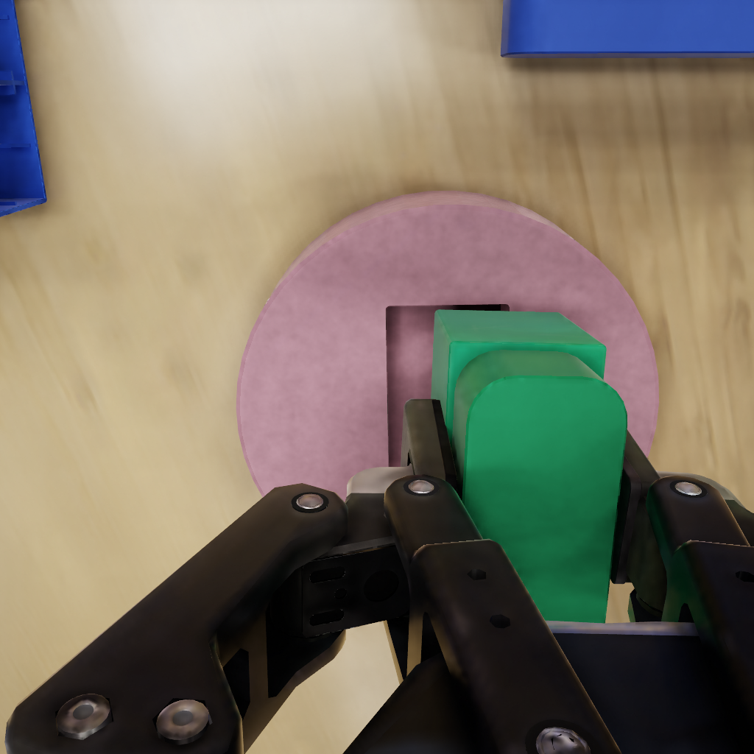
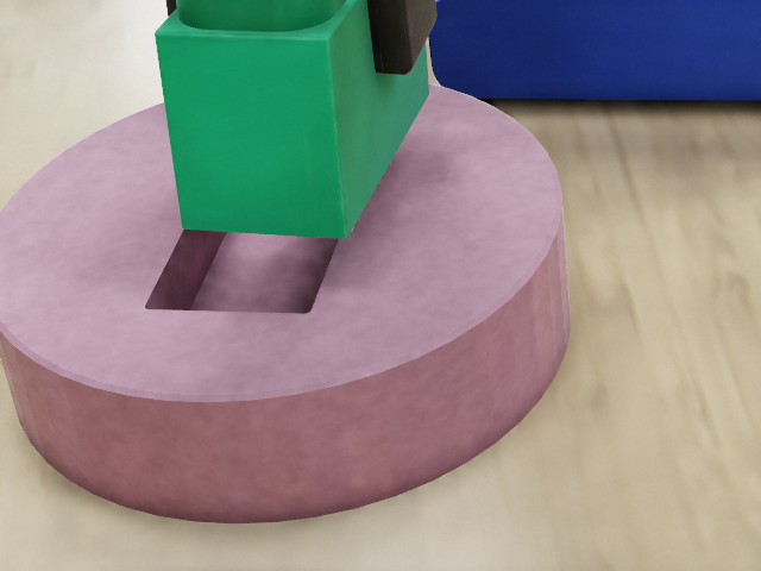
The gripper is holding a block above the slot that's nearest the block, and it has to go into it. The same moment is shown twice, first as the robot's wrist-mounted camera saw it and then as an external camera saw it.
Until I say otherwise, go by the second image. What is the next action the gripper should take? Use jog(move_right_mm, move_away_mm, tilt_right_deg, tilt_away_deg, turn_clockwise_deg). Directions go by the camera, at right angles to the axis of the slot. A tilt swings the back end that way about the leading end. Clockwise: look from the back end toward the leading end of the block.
jog(-10.2, 2.1, -3, -5, -3)
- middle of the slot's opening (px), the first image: (446, 418)
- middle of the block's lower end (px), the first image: (490, 433)
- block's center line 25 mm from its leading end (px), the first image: (507, 469)
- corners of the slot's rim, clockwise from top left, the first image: (385, 306), (509, 304), (500, 520), (389, 521)
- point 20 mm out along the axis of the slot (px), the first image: (451, 451)
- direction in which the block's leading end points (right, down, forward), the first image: [0.00, -0.25, 0.97]
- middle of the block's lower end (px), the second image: (313, 157)
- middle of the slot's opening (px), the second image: (269, 214)
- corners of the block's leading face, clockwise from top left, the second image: (284, 87), (430, 93), (346, 239), (180, 229)
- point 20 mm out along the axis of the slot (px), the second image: (253, 126)
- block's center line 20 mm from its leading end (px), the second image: (303, 59)
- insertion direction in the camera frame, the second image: [0.12, 0.81, 0.57]
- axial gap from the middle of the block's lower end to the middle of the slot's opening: 12.5 mm
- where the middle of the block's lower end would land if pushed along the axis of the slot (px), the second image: (321, 211)
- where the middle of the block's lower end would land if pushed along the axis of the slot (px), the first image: (484, 413)
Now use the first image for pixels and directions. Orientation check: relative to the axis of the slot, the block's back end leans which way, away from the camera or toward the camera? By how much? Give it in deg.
6° toward
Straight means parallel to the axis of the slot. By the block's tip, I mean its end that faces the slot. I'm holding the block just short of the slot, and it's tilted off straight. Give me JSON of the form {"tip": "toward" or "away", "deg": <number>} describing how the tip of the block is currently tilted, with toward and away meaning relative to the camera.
{"tip": "away", "deg": 6}
